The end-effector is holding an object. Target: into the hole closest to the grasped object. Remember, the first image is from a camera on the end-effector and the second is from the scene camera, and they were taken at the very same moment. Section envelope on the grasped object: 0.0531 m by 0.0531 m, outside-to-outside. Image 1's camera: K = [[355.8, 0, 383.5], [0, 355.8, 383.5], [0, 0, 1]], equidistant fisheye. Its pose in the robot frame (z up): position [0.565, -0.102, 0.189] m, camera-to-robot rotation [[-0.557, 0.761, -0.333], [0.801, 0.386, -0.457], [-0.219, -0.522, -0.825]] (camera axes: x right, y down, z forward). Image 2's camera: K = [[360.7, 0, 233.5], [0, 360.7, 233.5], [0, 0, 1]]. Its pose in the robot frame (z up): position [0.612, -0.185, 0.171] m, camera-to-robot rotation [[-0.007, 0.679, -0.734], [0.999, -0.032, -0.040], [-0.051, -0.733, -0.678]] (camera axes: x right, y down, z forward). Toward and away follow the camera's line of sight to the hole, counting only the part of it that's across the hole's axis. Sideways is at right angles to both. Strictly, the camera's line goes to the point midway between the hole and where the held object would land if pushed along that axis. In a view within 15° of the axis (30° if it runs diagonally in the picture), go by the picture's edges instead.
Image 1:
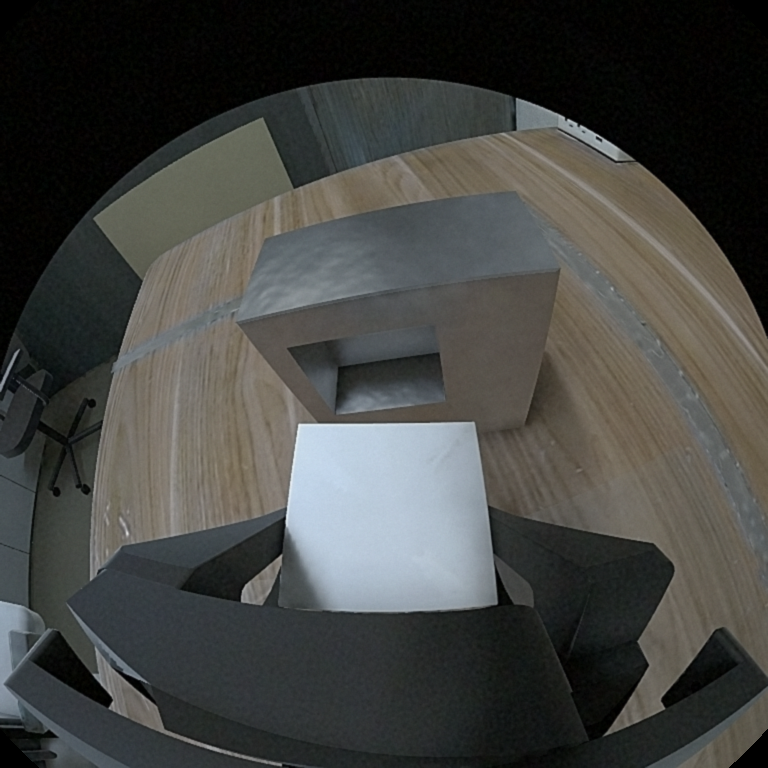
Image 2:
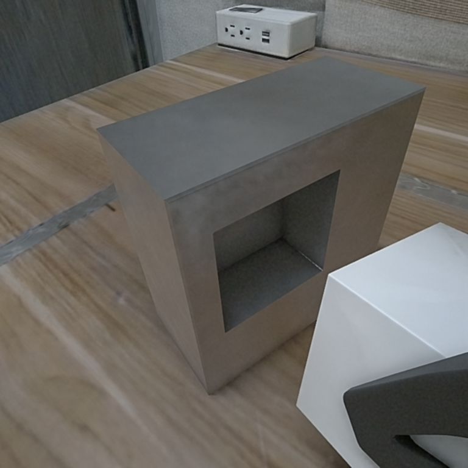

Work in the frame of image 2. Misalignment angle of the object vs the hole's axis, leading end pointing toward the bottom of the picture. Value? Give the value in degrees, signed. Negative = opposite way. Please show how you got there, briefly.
Leading end at [367, 313]
20 mm back along its center line: [426, 356]
If it were straight, that would be at [424, 360]
The difference has a component of 4.6 px toward the top of the picture
At about 3.53 px/mm, that's 4.6 / 3.53 = 1.3 mm
Its back end leans asin(1.3 / 20) = 4° that way, so its leading end points toward the bottom of the picture
Answer: 4

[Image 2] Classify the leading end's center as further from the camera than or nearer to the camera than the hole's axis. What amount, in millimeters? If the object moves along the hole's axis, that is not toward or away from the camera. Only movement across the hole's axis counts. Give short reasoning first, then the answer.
Image 2: leading end at [367, 313], hole at [279, 255]
Image 1: leading end at [387, 461], hole at [375, 377]
Let g be the gap along the axis, d the offset away from image 2's camera, and s the offset downward in image 2
s ≈ -4.5 mm
In image 2 it looks 33.0 mm out along the axis: 0.86 g + 0.51 d + 0.01 s = 33.0
In image 1 it looks 4.1 mm across the axis (right is positive): 0.74 d - 0.67 s = 4.1
Solving: g = 37.6 mm, d = 1.5 mm
Answer: 1.5 mm further

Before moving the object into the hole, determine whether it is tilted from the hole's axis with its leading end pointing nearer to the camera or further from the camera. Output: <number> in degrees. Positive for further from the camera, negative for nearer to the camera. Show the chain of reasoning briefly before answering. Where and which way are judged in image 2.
If it were straight, the object would be seen about 75° from end-on
It's seen about 70° from end-on
Its back end leans 75 - 70 = 5° nearer to the camera, so its leading end points further from the camera
Answer: 5

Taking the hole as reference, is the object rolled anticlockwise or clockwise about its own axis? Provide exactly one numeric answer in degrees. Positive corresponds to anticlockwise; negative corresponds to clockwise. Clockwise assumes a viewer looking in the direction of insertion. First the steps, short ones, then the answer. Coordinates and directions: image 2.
Across its leading end, its midline runs from [348, 368] to [391, 243]
Matched to the hole, that would run from [359, 360] to [378, 250]
So it's rolled about 12° clockwise
Answer: -12

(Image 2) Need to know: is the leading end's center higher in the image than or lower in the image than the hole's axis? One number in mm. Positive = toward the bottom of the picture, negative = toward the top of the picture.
-4.5

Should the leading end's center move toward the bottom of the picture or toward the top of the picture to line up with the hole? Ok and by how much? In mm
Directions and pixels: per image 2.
4.5 mm down
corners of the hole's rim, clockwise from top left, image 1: [286, 347], [434, 323], [446, 401], [334, 414]
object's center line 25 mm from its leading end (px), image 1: [387, 529]
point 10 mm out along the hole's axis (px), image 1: [375, 398]
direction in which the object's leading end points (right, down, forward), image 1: [0.00, -0.79, 0.62]
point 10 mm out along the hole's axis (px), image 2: [297, 271]
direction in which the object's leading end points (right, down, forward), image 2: [-0.58, -0.45, 0.68]
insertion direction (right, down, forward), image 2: [-0.58, -0.53, 0.62]
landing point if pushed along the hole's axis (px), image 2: [288, 247]
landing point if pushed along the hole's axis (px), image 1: [385, 374]

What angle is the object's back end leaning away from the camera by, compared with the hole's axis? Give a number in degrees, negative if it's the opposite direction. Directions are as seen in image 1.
-6

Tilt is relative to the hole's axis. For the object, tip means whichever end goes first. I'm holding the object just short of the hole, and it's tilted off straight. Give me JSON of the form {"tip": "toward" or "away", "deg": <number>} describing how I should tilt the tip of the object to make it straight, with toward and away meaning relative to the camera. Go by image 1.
{"tip": "toward", "deg": 6}
